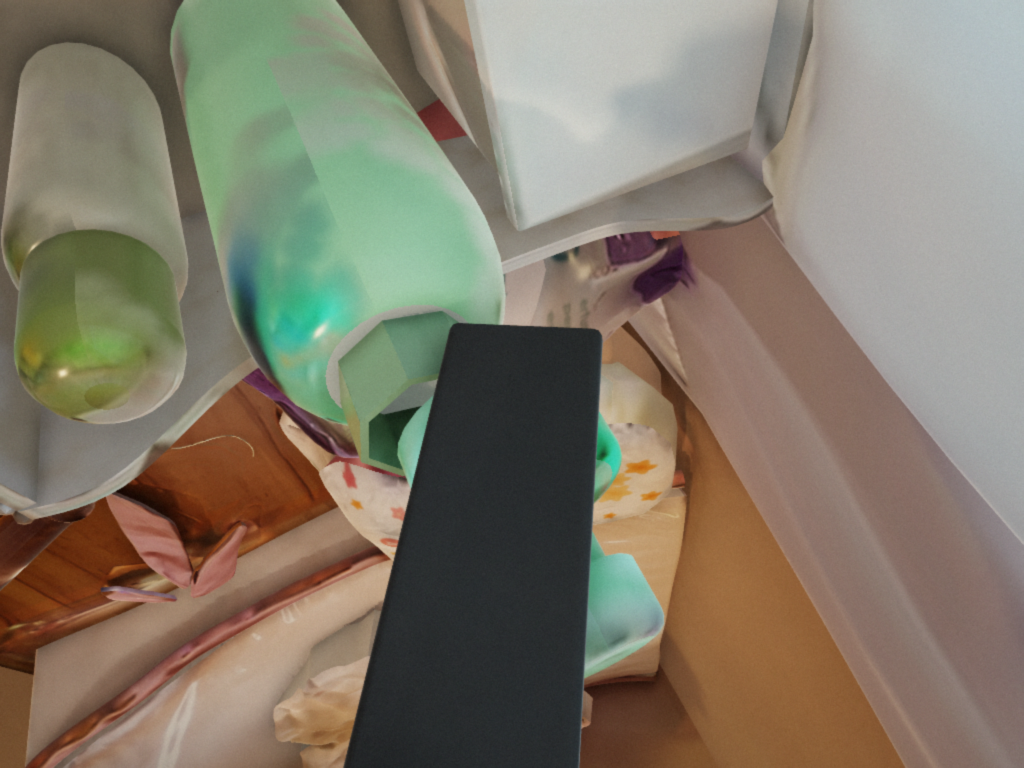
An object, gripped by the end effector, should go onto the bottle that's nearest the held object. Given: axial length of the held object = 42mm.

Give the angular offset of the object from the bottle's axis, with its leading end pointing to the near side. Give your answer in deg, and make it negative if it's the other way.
5
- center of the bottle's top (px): (435, 425)
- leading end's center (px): (490, 420)
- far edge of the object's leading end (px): (505, 459)
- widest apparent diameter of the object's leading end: 196 px
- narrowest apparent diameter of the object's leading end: 95 px
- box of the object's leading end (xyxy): [396, 355, 576, 476]
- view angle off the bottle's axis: 55 degrees
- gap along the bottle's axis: 3.8 mm
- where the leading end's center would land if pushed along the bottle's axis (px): (481, 404)
